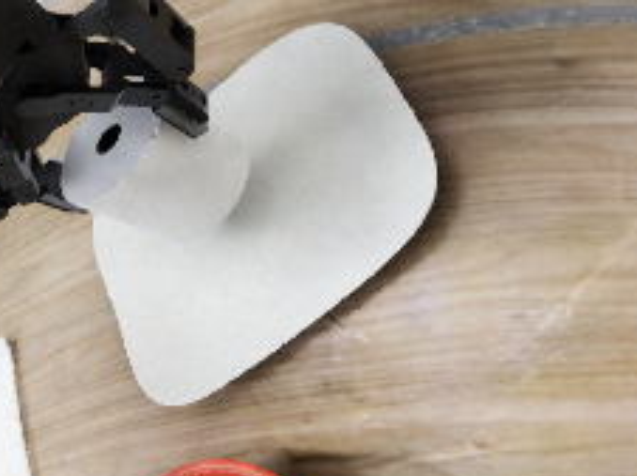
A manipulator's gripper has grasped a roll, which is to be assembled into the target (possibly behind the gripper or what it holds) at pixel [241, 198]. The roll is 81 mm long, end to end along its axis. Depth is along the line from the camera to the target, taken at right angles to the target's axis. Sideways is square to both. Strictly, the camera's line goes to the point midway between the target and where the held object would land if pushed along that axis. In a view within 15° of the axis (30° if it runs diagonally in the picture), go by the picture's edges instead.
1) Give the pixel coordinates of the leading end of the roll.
[199, 188]
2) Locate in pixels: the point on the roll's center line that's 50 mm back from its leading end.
[146, 159]
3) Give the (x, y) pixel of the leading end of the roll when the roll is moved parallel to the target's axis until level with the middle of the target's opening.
[216, 199]
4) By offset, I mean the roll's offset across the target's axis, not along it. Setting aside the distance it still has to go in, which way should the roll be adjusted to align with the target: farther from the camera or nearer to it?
Nearer
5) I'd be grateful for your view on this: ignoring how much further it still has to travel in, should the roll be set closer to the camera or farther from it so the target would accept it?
closer
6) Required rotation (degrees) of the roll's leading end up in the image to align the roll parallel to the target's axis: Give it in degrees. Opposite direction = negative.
-1
